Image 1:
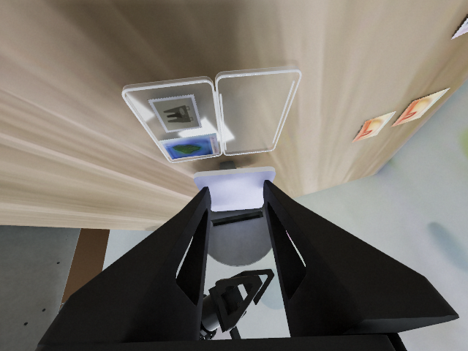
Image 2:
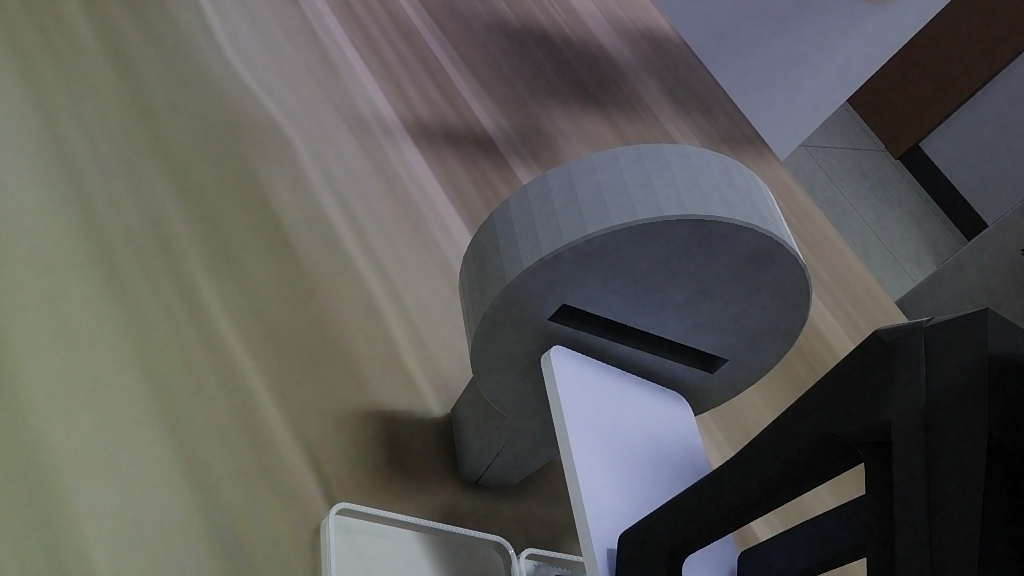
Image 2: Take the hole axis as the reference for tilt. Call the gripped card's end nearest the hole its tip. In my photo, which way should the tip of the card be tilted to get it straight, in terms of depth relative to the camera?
Away from the camera

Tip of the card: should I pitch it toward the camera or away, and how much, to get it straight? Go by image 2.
Away, 2°

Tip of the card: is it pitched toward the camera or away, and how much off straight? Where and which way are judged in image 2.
Toward, 2°

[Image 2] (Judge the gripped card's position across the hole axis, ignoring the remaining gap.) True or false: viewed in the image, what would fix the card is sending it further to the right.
True

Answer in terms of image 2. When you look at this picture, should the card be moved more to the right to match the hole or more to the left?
right

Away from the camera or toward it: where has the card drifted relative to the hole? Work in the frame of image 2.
Away from it

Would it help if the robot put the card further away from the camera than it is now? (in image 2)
No

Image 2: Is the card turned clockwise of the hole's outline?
Yes.

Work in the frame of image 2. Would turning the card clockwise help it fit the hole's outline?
No.
